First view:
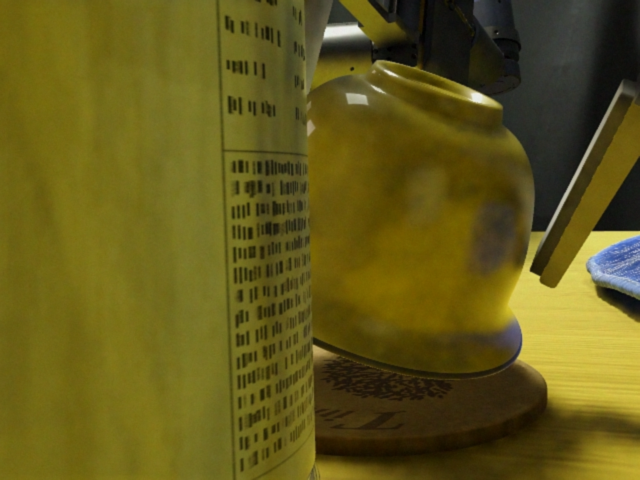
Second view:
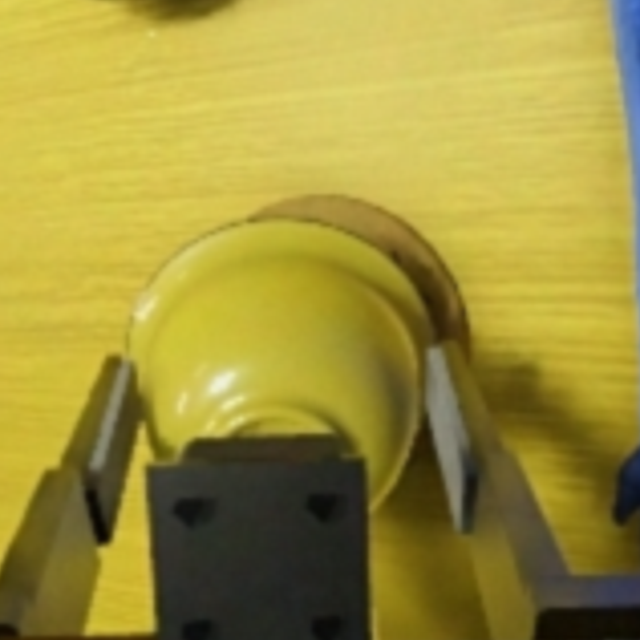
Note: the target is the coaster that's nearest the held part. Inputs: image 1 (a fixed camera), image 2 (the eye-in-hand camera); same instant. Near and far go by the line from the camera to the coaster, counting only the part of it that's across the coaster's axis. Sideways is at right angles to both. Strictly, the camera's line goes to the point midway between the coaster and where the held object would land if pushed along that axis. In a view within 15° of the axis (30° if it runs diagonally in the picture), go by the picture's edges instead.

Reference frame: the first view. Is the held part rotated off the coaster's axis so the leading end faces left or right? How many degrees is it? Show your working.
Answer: Leading end at (363, 277)
50 mm back along its center line: (431, 106)
If it were straight, that would be at (360, 94)
The difference has a component of 68.2 px right
At about 3.87 px/mm, that's 68.2 / 3.87 = 17.6 mm
Its rear end leans asin(17.6 / 50) = 21° that way, so its leading end points left
Answer: 21° left

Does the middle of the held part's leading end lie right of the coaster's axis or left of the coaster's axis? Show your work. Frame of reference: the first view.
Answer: Leading end at (363, 277), coaster at (368, 373)
Gap along the axis ≈ 27.2 mm
Pushed straight on, it lands at (365, 373)
Its miss has a component of 3.2 px left
Scale that way ≈ 3.58 px/mm
Offset = 3.2 / 3.58 = 0.9 mm
Answer: Left

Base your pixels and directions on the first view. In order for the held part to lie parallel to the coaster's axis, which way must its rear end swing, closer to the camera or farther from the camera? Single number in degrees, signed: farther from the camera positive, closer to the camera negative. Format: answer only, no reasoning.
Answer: 17
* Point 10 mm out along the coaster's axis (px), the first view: (368, 338)
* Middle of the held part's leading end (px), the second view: (281, 367)
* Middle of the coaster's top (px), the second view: (320, 344)
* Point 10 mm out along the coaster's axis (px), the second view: (308, 352)
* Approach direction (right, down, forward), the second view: [0.44, -0.22, 0.87]
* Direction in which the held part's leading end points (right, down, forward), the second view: [0.02, -0.40, 0.92]
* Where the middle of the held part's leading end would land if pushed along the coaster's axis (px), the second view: (318, 345)
